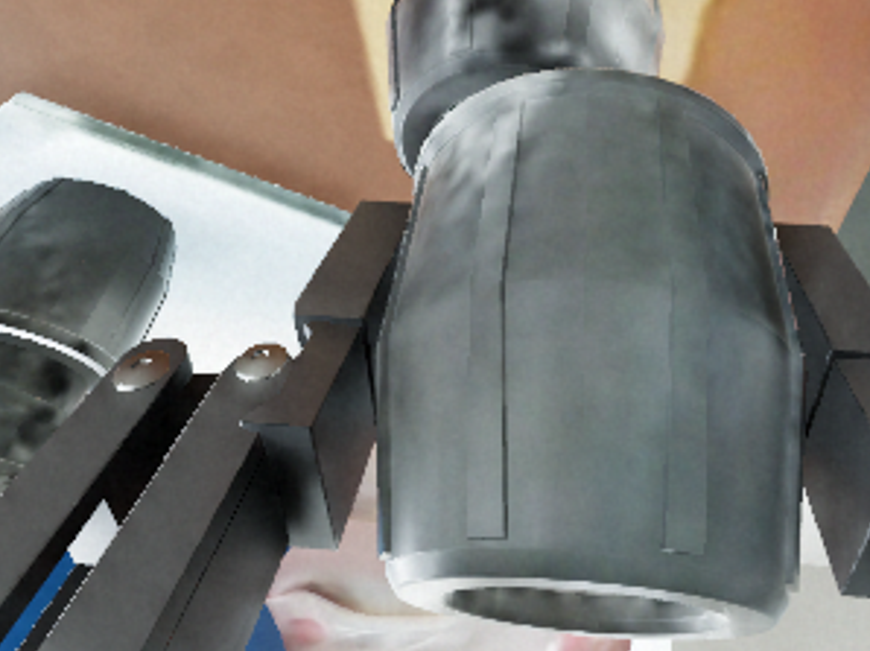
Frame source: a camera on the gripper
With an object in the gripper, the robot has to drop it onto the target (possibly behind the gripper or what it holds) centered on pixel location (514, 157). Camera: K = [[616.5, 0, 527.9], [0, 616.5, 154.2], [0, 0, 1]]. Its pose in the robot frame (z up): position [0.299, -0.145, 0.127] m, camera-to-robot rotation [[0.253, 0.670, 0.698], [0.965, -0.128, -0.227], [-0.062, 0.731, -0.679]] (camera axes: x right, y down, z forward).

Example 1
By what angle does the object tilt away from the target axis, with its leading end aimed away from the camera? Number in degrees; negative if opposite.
0
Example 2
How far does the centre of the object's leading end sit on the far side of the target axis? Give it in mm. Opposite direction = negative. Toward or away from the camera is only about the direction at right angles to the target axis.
2.7
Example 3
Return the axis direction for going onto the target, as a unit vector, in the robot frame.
[0.00, 0.00, -1.00]
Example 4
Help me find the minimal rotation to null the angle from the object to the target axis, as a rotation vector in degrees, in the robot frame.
[-1, 0, 0]
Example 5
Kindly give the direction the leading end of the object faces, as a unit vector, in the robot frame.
[0.00, 0.01, -1.00]
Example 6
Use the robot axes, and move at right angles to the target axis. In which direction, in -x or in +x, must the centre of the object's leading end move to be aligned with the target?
-x
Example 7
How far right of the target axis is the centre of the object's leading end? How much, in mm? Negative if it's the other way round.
10.2
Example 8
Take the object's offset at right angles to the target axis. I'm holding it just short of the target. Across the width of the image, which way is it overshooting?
To the right.
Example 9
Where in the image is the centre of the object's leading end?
(586,199)
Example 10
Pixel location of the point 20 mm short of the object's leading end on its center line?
(584,335)
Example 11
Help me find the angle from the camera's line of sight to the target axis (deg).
48
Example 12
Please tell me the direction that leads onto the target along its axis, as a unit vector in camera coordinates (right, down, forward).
[0.06, -0.73, 0.68]
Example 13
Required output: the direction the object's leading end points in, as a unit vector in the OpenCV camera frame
[0.07, -0.73, 0.68]
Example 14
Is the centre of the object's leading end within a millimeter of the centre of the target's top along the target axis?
No
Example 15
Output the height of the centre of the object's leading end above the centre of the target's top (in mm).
4.7
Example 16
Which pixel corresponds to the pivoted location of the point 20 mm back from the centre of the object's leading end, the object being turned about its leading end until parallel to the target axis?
(586,335)
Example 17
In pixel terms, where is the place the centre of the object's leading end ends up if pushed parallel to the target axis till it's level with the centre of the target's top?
(586,173)
